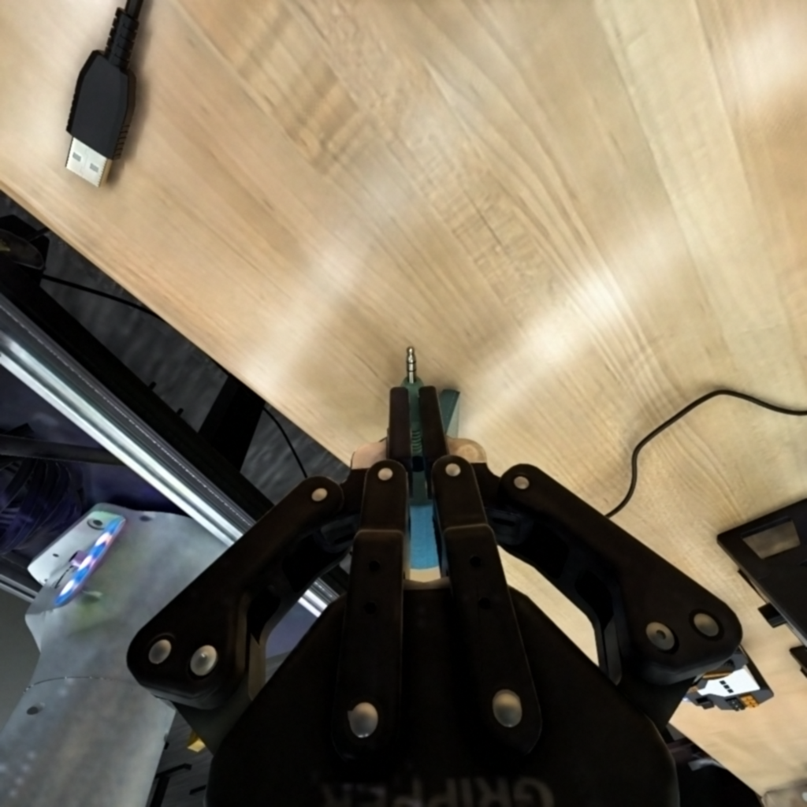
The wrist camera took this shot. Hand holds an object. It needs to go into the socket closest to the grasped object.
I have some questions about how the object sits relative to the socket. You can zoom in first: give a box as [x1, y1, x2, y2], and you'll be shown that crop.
[350, 380, 480, 510]
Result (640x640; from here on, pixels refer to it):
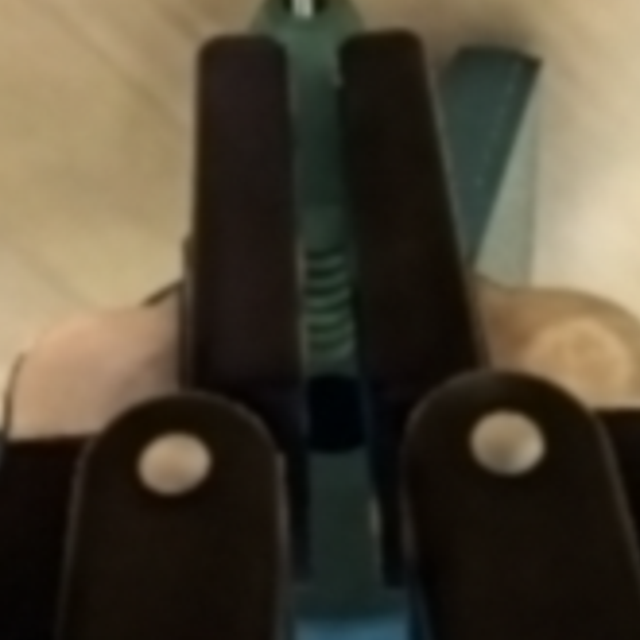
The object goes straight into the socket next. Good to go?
No. Swing the object's tail end 5 degrees away from the camera, pivoting on its leading end. Then guide it straight in.
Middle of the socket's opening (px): (330, 412)
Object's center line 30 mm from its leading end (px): (309, 68)
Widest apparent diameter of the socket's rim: 114 px
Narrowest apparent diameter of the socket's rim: 80 px
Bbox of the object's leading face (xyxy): [288, 314, 355, 363]
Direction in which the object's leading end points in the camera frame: [0.05, 0.75, 0.66]
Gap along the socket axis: 9 mm
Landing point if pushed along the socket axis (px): (324, 411)
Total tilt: 5 degrees
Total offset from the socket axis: 1 mm
